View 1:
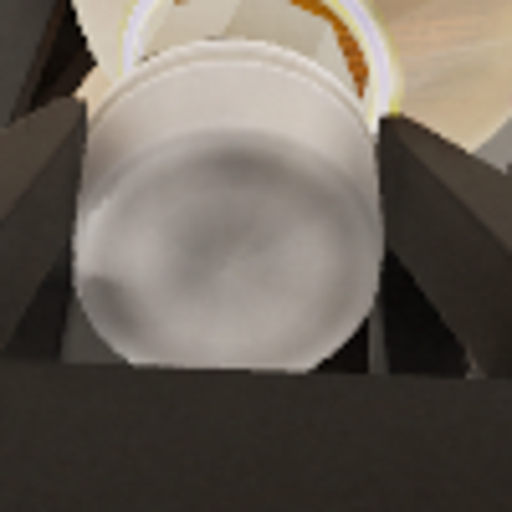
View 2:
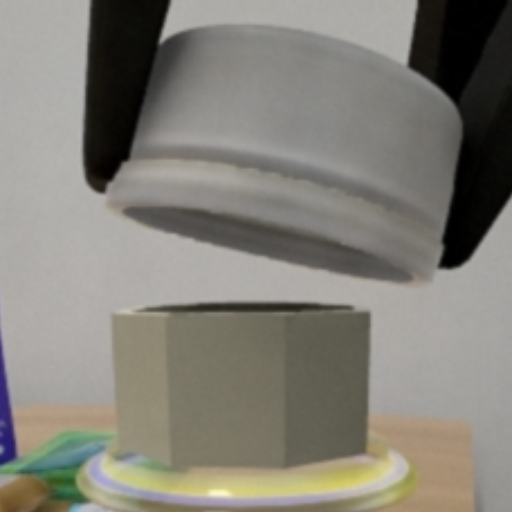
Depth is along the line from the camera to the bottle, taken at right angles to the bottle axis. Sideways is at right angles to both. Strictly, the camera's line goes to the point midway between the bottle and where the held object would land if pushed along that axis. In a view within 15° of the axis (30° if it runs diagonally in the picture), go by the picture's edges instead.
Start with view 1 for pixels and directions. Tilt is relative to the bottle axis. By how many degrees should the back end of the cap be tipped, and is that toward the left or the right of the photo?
13°, toward the left.

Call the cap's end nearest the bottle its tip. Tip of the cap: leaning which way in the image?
Left

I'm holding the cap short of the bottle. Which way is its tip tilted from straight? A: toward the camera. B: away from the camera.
B

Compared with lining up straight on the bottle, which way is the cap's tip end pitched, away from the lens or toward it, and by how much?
Away from the lens, 7°

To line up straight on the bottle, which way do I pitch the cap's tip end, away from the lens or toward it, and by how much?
Toward the lens, 7°

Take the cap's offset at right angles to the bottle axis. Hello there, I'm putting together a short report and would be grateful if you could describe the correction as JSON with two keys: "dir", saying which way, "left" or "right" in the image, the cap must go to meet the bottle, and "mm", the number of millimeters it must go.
{"dir": "left", "mm": 2.1}
